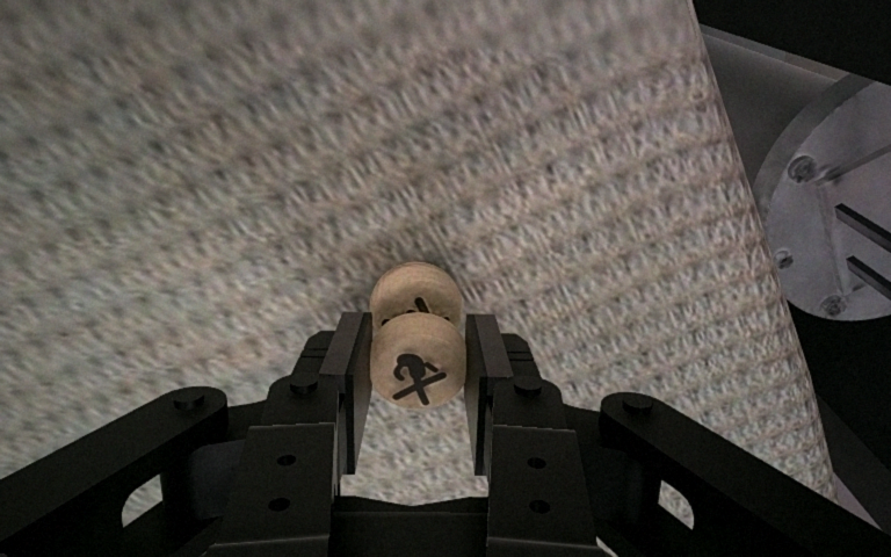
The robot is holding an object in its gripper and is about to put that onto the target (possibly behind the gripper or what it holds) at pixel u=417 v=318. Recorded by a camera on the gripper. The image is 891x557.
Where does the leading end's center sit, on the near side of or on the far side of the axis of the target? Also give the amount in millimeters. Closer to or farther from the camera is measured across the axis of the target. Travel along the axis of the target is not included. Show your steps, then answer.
Leading end at (418, 347), target at (417, 318)
Gap along the axis ≈ 8.3 mm
Pushed straight on, it lands at (416, 329)
Its miss has a component of 10.7 px to the far side
Scale that way ≈ 3.13 px/mm
Offset = 10.7 / 3.13 = 3.4 mm
=> 3.4 mm to the far side
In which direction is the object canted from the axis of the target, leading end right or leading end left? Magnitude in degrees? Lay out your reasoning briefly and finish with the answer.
Leading end at (418, 347)
10 mm back along its center line: (418, 373)
If it were straight, that would be at (421, 371)
The difference has a component of 3.6 px left
At about 4.13 px/mm, that's 3.6 / 4.13 = 0.9 mm
Its tail end leans asin(0.9 / 10) = 5° that way, so its leading end points right
=> 5° right
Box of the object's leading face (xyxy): [372, 310, 465, 382]
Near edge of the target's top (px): (413, 280)
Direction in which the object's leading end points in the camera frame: [-0.02, -0.54, 0.84]
